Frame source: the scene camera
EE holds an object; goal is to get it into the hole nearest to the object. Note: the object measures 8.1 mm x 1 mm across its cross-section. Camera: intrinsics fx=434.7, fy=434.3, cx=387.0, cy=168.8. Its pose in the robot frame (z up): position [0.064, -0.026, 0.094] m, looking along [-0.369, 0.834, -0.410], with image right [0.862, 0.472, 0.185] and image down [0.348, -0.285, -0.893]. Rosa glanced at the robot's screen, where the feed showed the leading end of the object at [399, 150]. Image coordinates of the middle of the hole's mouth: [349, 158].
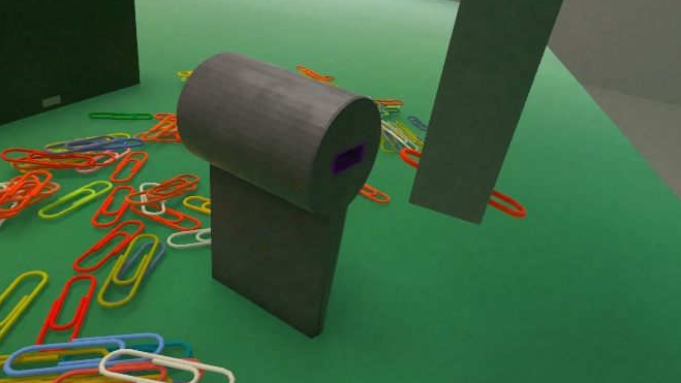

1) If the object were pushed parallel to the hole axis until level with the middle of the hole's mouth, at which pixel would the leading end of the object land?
[343, 129]
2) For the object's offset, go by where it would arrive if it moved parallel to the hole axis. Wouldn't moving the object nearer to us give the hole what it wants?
No
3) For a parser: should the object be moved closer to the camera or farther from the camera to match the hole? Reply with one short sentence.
It should be moved farther from the camera.
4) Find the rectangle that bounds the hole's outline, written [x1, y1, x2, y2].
[333, 144, 363, 174]
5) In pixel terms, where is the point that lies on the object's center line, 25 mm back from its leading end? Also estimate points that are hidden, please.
[513, 207]
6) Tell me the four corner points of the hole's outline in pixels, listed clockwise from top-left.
[336, 156], [363, 144], [360, 160], [333, 174]
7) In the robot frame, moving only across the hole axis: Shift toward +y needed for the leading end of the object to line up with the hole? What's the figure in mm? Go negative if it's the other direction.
5
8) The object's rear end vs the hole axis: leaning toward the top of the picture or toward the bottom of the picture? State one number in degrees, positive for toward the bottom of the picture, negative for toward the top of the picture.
5
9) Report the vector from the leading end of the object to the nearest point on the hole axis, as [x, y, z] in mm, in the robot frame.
[0.0, 4.6, -8.1]
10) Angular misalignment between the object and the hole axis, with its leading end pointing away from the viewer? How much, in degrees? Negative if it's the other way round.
-18
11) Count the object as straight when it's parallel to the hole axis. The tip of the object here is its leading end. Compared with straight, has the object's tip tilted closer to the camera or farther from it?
Closer to the camera.
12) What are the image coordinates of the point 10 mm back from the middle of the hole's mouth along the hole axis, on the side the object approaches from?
[387, 174]
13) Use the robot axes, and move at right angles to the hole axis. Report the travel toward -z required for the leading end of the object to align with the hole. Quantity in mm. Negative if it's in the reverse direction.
8
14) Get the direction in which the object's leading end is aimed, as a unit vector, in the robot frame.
[-0.95, -0.25, 0.21]
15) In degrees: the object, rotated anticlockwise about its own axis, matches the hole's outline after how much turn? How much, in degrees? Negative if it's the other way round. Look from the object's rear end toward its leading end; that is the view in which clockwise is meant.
6
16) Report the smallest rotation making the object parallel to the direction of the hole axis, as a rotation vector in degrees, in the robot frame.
[0, -12, -15]
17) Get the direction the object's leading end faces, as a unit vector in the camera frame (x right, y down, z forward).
[-0.89, -0.44, 0.06]
